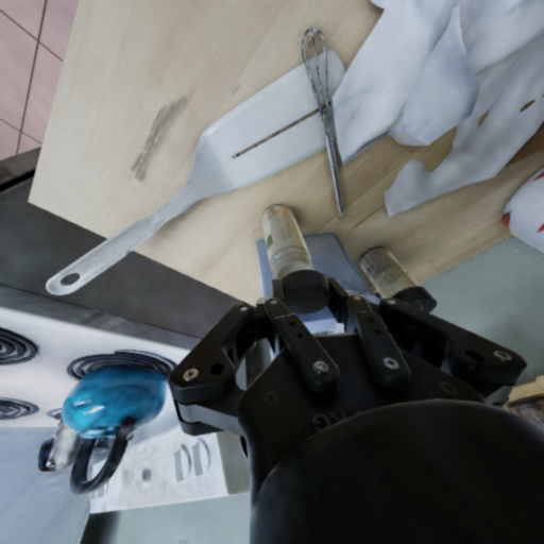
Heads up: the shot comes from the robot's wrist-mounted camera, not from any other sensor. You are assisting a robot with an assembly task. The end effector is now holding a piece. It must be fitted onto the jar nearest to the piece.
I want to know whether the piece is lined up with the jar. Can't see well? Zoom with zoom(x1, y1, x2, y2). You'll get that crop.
zoom(250, 250, 360, 360)
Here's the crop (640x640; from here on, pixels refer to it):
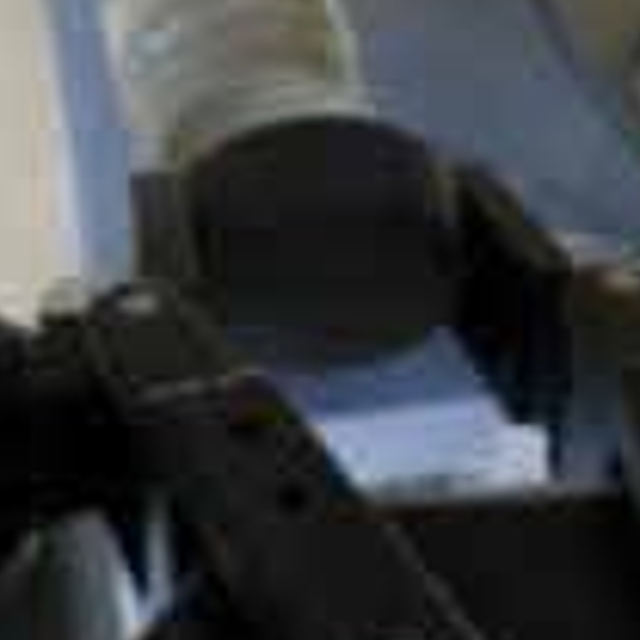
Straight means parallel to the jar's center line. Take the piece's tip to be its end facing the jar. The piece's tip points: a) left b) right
b
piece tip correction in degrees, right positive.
-7
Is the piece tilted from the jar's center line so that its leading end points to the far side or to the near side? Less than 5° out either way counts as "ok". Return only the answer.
ok
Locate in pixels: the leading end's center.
[307, 210]
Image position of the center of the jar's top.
[259, 158]
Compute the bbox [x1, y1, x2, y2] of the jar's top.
[143, 68, 376, 235]
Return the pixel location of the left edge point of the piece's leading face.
[171, 237]
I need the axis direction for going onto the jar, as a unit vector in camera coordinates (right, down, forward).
[-0.13, -0.70, 0.71]
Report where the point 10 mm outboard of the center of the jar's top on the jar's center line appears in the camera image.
[274, 206]
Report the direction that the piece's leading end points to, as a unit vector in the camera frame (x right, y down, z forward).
[-0.02, -0.74, 0.68]
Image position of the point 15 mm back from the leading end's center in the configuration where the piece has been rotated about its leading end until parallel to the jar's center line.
[334, 291]
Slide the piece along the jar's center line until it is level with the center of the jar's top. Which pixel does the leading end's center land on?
[289, 154]
